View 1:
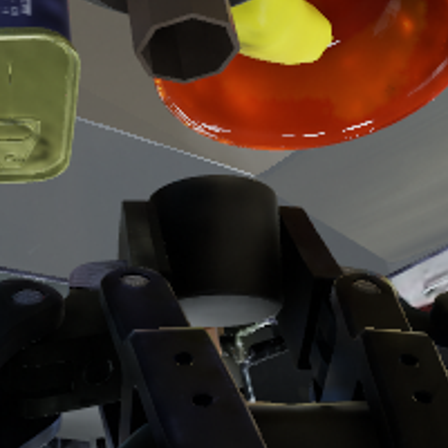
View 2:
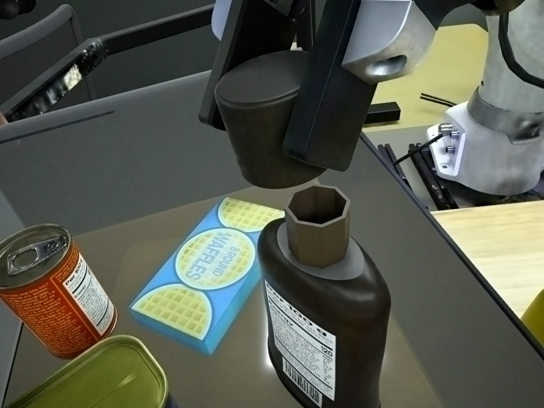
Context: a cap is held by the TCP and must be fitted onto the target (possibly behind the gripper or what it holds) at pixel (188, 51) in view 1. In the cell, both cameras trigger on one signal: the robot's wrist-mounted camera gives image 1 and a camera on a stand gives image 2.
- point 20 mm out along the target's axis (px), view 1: (201, 118)
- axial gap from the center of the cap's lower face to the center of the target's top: 32 mm
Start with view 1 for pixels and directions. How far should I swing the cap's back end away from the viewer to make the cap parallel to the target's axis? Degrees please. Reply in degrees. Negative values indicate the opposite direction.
-5
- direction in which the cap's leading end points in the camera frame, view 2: [0.25, 0.71, 0.66]
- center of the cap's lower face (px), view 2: (288, 156)
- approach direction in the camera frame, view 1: [-0.09, -0.92, 0.39]
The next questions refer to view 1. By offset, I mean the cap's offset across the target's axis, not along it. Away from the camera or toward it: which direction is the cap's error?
Away from the camera.
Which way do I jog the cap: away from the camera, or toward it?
toward
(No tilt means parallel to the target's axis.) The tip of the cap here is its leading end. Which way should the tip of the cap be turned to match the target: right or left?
Left
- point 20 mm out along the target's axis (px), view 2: (315, 161)
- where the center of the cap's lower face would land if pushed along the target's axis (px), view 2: (295, 230)
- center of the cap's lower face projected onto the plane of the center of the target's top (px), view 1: (192, 91)
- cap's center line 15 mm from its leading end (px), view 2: (276, 113)
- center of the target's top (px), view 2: (317, 204)
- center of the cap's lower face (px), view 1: (212, 201)
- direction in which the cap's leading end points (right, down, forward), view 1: [0.01, -0.96, 0.28]
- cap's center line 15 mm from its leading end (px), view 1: (214, 263)
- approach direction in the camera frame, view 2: [0.10, 0.74, 0.66]
